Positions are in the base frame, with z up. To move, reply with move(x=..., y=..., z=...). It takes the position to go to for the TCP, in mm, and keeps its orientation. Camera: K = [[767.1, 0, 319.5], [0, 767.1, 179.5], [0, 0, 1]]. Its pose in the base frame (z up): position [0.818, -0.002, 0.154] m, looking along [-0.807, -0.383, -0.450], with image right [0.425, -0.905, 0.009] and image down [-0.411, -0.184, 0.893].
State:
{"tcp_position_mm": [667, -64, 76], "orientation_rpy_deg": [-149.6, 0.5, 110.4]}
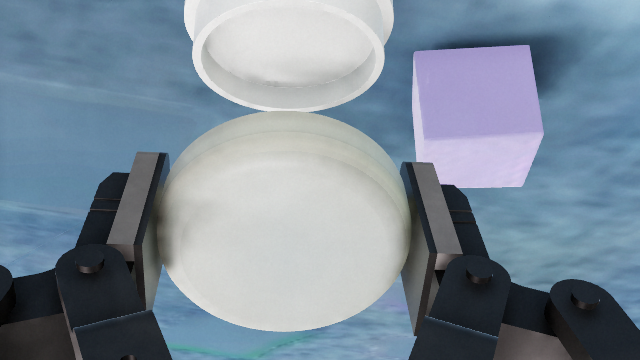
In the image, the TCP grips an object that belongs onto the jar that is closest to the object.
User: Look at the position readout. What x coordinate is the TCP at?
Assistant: 667 mm

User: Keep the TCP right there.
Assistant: move(x=667, y=-64, z=76)
